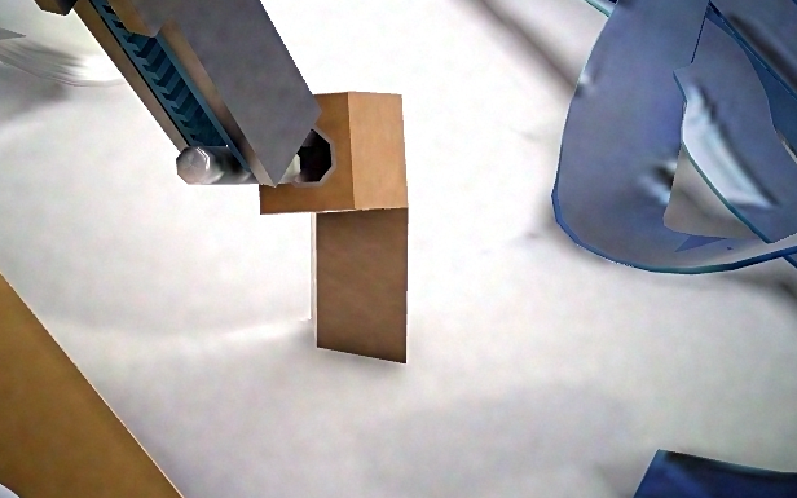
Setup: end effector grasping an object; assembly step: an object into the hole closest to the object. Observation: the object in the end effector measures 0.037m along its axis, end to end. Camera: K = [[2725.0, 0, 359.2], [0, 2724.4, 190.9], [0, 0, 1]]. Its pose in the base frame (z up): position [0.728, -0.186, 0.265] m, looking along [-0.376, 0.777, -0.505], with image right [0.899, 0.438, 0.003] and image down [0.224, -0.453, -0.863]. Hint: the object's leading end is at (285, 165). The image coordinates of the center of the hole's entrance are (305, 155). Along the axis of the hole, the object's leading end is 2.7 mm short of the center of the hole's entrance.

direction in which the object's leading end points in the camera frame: [0.40, -0.01, 0.91]
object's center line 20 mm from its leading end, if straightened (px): (238, 165)
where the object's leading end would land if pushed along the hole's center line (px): (291, 165)
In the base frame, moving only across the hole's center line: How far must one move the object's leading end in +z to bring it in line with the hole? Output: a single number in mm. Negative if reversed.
2.0
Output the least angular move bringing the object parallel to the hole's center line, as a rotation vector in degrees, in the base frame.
[0, 0, 1]
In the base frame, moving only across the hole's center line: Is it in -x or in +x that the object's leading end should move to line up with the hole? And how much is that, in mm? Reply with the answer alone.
+x, 2.3 mm
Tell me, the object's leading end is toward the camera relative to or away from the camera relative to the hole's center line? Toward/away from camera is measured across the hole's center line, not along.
away
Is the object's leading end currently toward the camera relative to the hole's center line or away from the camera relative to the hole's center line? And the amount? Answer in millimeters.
away, 2.7 mm
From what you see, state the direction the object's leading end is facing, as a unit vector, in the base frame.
[0.02, 0.89, -0.45]
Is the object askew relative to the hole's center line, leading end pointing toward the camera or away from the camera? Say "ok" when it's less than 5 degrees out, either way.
ok
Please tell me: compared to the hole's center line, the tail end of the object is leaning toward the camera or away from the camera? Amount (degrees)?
away, 1.0 degrees
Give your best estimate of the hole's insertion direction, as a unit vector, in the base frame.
[0.00, 0.89, -0.46]
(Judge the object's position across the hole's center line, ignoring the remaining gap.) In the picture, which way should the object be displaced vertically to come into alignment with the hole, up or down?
Up
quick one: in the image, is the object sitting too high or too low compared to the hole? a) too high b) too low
b
